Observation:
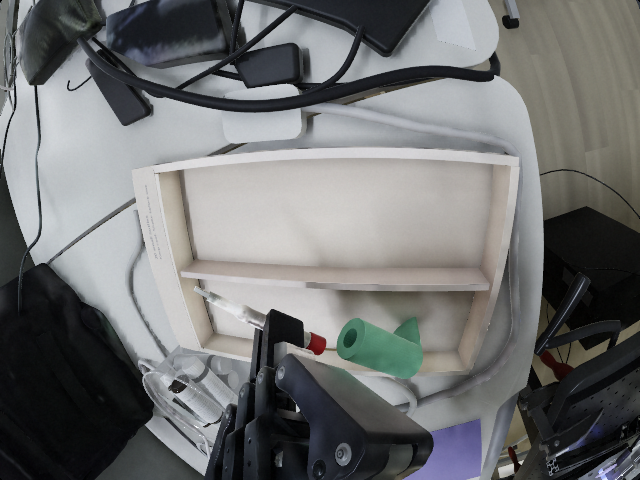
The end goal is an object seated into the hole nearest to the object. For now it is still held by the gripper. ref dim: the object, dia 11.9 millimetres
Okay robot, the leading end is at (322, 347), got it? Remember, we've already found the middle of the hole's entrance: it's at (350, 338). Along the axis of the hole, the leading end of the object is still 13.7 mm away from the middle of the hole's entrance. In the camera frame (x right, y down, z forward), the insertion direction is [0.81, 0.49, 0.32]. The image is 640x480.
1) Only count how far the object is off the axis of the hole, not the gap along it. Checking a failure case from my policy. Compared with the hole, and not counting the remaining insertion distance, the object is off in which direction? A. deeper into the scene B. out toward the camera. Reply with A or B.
A
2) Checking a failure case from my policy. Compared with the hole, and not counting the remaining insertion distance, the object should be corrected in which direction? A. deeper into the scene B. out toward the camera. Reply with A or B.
B
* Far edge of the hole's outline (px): (344, 336)
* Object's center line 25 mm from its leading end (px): (286, 332)
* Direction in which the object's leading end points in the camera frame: [0.82, 0.48, 0.32]
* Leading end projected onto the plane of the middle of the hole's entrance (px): (340, 354)
